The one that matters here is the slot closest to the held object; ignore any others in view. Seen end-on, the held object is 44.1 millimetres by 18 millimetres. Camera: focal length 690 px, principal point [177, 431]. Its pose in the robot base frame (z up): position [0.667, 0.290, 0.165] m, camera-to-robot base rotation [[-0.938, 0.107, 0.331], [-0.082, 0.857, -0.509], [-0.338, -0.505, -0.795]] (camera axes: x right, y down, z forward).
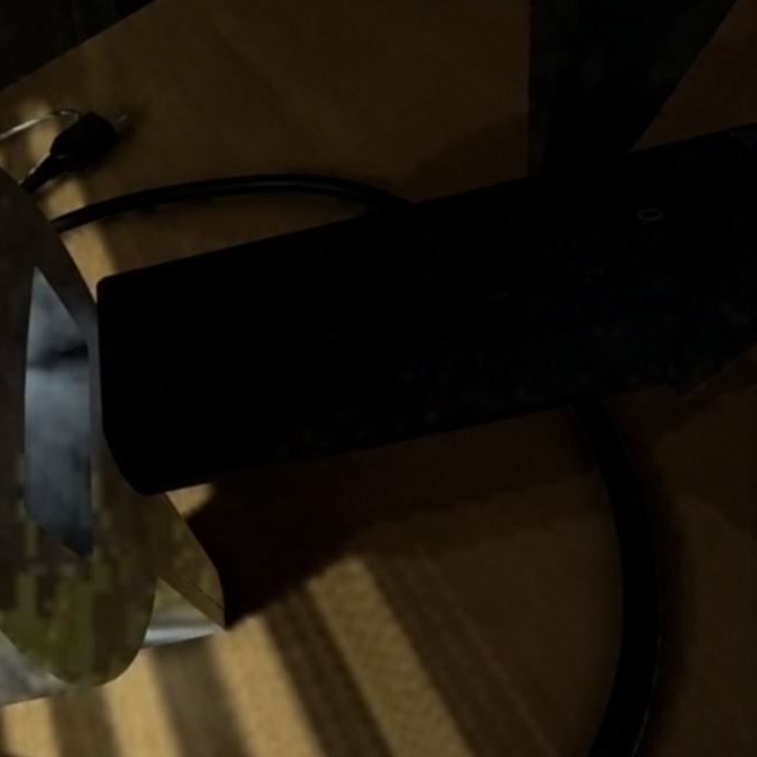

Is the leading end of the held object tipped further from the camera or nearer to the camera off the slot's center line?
Nearer
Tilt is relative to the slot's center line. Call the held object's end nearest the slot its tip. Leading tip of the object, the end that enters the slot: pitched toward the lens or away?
Toward the lens
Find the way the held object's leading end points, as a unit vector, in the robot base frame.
[0.96, 0.23, 0.17]
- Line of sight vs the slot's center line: 68°
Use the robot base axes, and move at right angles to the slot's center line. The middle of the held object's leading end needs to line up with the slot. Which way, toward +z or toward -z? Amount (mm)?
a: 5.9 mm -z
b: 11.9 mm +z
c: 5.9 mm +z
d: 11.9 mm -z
b
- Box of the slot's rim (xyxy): [19, 259, 93, 571]
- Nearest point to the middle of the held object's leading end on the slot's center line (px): [82, 400]
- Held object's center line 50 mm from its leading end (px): [389, 318]
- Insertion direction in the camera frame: [-0.94, 0.27, 0.22]
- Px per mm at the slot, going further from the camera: 2.4
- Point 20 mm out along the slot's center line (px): [181, 369]
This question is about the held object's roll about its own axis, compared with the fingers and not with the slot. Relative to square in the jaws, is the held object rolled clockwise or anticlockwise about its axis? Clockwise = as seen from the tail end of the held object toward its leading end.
Clockwise
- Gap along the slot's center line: 3.7 mm
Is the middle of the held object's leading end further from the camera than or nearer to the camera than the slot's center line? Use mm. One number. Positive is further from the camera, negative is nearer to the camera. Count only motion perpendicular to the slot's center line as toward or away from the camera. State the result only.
16.9
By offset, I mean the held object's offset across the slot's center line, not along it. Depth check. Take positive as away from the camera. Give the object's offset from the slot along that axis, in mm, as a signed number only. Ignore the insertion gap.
+16.9
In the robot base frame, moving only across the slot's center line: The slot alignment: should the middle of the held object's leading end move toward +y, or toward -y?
+y
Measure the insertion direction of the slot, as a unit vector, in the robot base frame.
[0.98, 0.20, 0.00]
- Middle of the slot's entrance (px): [60, 407]
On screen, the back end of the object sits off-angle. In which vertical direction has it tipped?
Down
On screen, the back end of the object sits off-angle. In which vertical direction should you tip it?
Up
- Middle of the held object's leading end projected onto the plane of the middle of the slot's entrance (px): [91, 388]
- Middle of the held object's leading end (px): [110, 382]
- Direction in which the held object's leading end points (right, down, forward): [-0.97, 0.22, 0.06]
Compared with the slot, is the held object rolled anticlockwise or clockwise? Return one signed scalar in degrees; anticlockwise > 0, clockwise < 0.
-9
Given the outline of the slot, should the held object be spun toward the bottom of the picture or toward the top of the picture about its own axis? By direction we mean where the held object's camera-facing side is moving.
Down
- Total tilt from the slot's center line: 10°
